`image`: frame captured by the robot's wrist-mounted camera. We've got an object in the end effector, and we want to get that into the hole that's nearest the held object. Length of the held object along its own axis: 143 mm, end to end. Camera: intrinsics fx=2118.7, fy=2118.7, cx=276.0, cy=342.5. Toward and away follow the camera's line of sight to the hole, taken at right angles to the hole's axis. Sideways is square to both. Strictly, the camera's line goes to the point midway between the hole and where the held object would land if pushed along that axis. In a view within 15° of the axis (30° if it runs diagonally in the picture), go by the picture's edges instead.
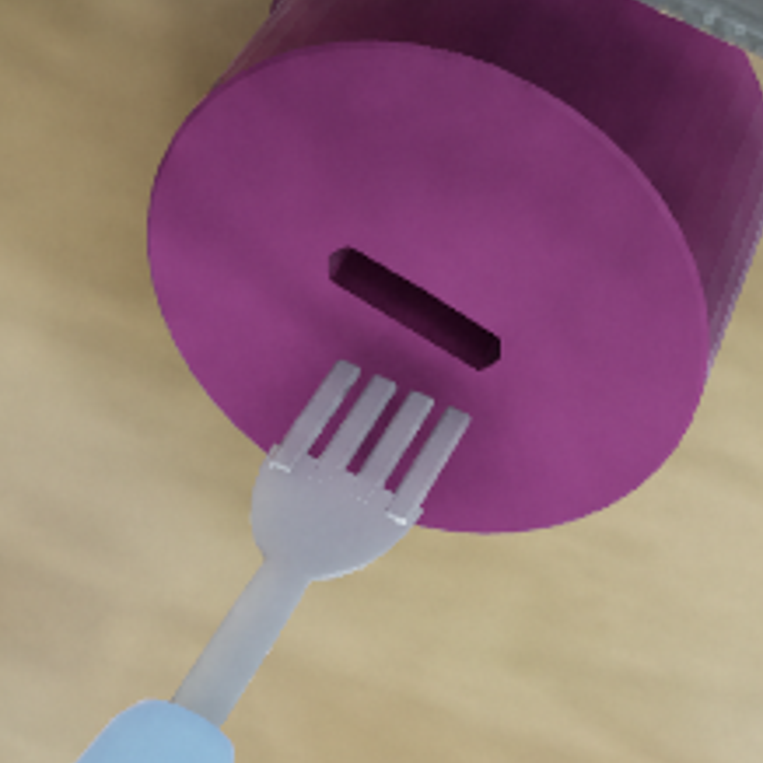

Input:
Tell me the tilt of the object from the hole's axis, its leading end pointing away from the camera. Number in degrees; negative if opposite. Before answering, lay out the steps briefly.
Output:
If it were straight, the object would be seen about 42° from end-on
It's seen about 47° from end-on
Its back end leans 47 - 42 = 5° farther from the camera, so its leading end points closer to the camera
Final answer: -5
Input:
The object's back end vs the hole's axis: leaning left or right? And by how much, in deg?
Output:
Left, 2 degrees
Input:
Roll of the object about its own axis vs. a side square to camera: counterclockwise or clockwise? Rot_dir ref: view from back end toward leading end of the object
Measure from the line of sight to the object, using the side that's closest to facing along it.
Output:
Counterclockwise
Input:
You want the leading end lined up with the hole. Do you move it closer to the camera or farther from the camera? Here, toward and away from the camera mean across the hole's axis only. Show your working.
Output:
Leading end at (404, 388), hole at (413, 307)
Gap along the axis ≈ 2.4 mm
Pushed straight in, it lands at (410, 376)
Its miss has a component of 61.6 px farther from the camera
Scale that way ≈ 6.42 px/mm
Offset = 61.6 / 6.42 = 9.6 mm
Final answer: Closer
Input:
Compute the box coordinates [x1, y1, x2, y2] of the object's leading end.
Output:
[337, 355, 473, 421]
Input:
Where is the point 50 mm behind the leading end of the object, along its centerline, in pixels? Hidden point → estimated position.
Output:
(216, 688)
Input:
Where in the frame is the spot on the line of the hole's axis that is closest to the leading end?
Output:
(407, 319)
